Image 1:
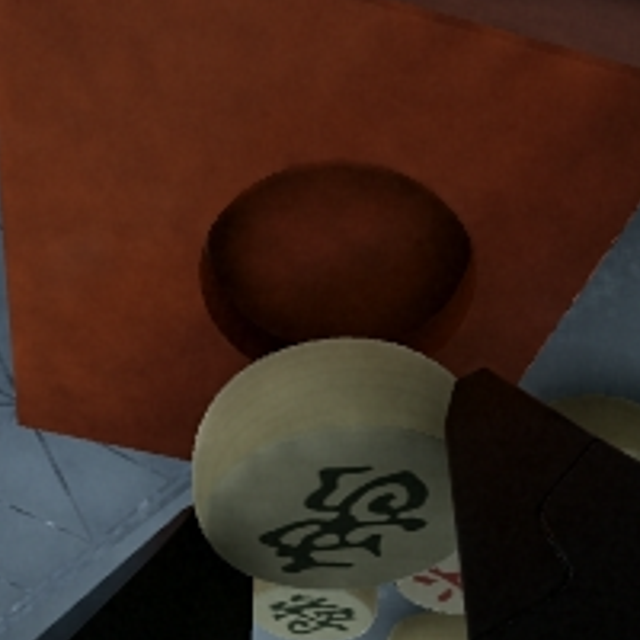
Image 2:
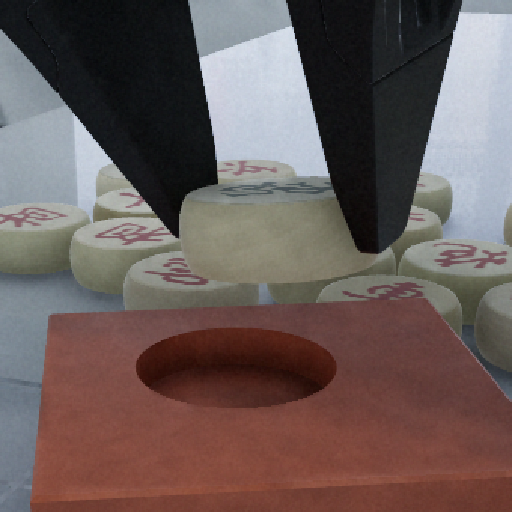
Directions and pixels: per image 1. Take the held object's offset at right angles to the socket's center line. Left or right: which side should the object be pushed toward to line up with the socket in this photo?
left

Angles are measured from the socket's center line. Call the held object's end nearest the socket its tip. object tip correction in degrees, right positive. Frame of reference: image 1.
7

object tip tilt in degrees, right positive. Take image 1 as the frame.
-7

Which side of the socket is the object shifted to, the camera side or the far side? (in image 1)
The far side, 9 mm.

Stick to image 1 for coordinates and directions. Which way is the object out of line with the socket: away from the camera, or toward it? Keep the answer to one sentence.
It is out of line away from the camera.

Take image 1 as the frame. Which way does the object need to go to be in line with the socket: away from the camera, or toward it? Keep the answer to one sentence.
It needs to go toward the camera.
